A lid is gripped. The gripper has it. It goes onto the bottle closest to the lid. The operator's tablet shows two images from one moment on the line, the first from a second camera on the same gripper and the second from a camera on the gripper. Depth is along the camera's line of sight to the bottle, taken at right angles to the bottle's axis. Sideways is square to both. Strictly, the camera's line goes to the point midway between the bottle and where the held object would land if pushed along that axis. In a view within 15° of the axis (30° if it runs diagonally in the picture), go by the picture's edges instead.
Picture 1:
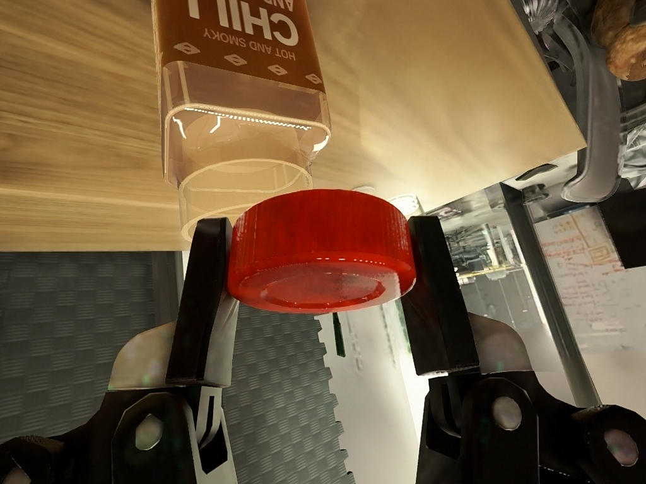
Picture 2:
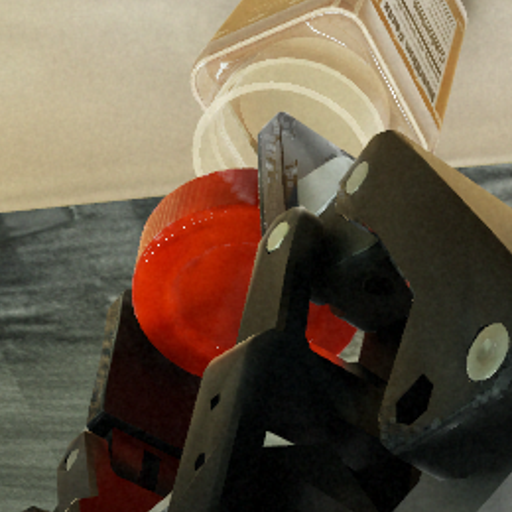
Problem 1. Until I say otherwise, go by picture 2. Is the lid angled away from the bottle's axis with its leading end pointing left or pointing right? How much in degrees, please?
Left, 13.4 deg
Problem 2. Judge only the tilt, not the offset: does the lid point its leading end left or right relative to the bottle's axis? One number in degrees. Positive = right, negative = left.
-13.4
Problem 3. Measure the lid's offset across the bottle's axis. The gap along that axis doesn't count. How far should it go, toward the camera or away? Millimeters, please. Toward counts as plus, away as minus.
+18.0 mm
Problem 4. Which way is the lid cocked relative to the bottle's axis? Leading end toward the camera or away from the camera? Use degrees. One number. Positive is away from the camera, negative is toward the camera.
5.6
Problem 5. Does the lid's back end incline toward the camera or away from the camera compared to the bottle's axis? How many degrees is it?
Toward, 5.6 deg
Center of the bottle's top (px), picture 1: [254, 228]
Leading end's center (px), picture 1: [320, 238]
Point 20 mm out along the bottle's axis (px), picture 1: [264, 300]
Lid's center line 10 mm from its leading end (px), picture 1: [322, 275]
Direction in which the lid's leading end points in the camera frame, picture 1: [-0.05, -0.90, 0.43]
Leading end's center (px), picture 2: [250, 260]
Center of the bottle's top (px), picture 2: [283, 167]
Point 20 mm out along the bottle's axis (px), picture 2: [254, 224]
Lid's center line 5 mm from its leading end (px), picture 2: [250, 275]
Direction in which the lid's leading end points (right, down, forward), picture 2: [0.06, -0.57, 0.82]
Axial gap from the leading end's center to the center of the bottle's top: 7.6 mm
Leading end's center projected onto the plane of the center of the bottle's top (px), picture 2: [261, 239]
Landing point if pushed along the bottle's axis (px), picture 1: [315, 210]
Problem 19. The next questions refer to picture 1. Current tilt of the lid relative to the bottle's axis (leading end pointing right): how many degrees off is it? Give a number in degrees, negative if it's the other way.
8.8
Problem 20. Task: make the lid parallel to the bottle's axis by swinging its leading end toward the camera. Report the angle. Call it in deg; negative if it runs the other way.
11.6
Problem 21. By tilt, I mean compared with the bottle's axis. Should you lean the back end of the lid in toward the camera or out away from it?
away
